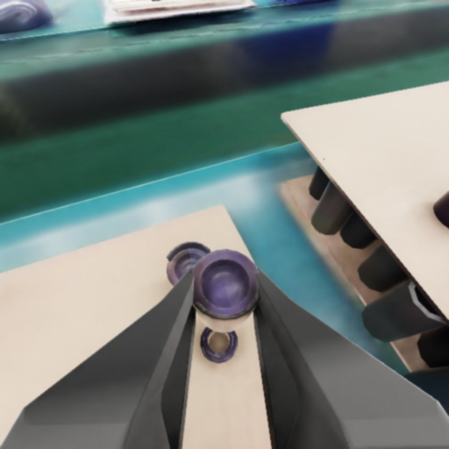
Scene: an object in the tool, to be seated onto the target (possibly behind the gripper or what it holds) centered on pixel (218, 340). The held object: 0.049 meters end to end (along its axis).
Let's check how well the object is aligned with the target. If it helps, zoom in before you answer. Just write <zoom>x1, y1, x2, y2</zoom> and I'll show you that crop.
<zoom>160, 240, 310, 390</zoom>
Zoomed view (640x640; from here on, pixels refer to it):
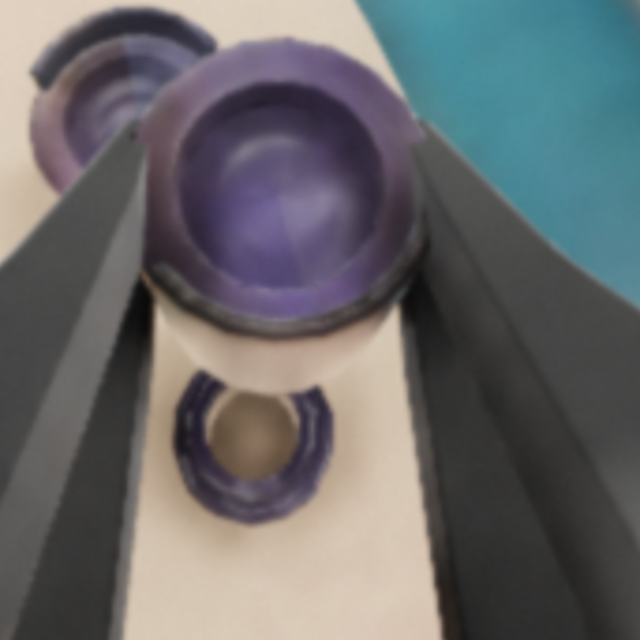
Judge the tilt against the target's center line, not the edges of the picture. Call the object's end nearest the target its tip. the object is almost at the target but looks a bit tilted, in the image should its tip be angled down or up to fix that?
its tip should be angled down.
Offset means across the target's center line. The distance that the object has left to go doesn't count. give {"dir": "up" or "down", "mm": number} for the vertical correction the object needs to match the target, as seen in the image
{"dir": "down", "mm": 13.4}
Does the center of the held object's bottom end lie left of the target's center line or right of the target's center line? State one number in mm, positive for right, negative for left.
3.0
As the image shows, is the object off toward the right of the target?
Yes
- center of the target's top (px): (252, 427)
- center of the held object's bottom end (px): (273, 269)
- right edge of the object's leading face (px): (389, 270)
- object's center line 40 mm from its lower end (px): (278, 190)
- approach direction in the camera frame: [-0.01, 0.57, 0.82]
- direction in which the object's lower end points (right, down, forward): [-0.01, 0.48, 0.88]
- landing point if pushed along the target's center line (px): (272, 335)
